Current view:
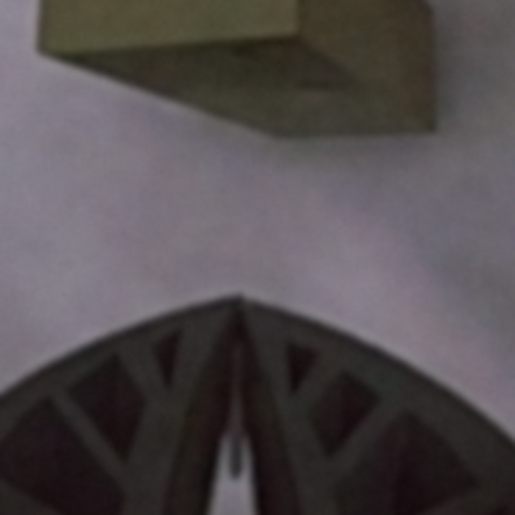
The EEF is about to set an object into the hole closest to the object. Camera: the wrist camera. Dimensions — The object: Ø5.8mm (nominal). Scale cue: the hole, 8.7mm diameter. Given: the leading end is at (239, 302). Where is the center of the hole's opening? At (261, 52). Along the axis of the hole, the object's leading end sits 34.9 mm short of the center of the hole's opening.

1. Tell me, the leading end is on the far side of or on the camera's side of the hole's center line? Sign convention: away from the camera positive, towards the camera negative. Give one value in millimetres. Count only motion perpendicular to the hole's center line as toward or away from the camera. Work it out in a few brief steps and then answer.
Leading end at (239, 302), hole at (261, 52)
Gap along the axis ≈ 34.9 mm
Pushed straight in, it lands at (243, 48)
Its miss has a component of 3.7 px towards the camera
Scale that way ≈ 1.56 px/mm
Offset = 3.7 / 1.56 = 2.4 mm
=> -2.4

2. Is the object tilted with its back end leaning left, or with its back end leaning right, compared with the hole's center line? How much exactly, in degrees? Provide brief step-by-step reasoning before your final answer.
Leading end at (239, 302)
20 mm back along its center line: (236, 447)
If it were straight, that would be at (236, 447)
The difference has a component of 0.3 px left
At about 7.36 px/mm, that's 0.3 / 7.36 = 0.0 mm
Its back end leans asin(0.0 / 20) = 0° that way
=> 0°

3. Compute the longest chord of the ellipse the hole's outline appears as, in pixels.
61 px

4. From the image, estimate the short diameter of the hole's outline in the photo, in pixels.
13 px

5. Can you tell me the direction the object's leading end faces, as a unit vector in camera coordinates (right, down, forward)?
[0.02, -0.99, 0.12]

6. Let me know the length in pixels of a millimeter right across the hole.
7.1

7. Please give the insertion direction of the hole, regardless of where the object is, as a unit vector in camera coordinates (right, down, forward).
[0.02, -0.99, 0.12]

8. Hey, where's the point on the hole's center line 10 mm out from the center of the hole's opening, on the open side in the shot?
(260, 122)

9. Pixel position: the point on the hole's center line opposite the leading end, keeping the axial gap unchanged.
(257, 302)

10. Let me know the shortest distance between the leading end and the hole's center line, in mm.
3.5 mm
